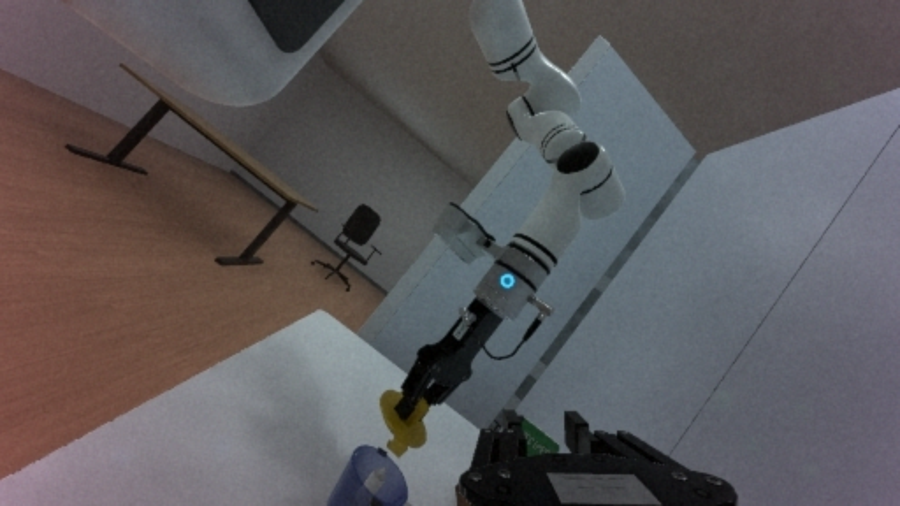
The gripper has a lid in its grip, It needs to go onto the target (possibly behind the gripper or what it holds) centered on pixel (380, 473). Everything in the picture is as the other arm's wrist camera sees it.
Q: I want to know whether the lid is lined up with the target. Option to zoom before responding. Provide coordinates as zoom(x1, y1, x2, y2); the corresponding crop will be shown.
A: zoom(270, 326, 450, 506)
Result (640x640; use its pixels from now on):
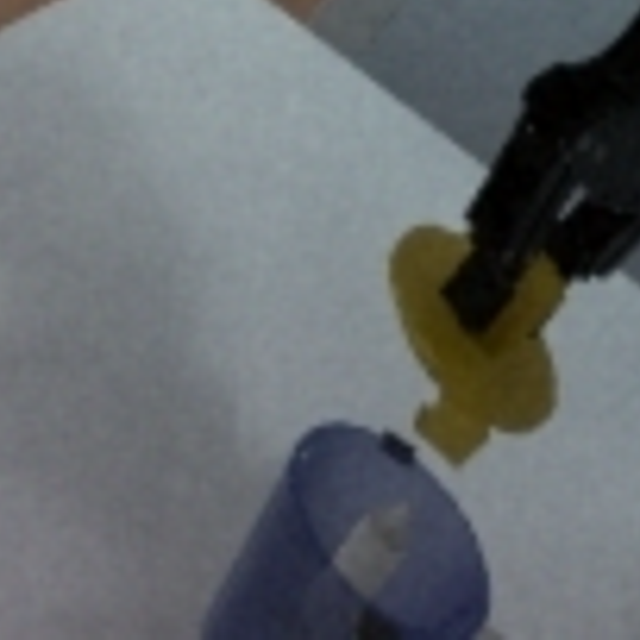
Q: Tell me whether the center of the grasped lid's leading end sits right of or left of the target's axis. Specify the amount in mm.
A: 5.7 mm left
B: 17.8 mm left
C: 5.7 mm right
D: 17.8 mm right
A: B
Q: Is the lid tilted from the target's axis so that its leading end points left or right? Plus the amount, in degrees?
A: 9° left
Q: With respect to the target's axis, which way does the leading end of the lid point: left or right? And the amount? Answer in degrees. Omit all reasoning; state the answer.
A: 9° left
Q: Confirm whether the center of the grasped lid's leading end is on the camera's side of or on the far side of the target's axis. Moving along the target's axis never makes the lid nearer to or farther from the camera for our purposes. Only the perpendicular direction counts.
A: Far side
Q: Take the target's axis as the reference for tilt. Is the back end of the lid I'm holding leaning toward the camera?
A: Yes.
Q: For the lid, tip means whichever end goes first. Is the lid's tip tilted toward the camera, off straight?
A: No.
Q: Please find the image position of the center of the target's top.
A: [392, 524]
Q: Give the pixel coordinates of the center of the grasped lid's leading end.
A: [450, 346]
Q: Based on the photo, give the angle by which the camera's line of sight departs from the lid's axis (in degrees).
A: 63
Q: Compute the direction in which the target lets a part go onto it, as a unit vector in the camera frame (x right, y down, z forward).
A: [-0.63, 0.78, -0.07]
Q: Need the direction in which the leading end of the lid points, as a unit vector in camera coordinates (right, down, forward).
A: [-0.73, 0.69, 0.05]
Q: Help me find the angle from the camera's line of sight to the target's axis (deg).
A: 61
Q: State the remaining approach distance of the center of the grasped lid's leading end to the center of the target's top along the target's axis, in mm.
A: 28.5 mm
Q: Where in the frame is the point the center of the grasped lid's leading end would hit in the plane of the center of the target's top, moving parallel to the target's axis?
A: [390, 422]
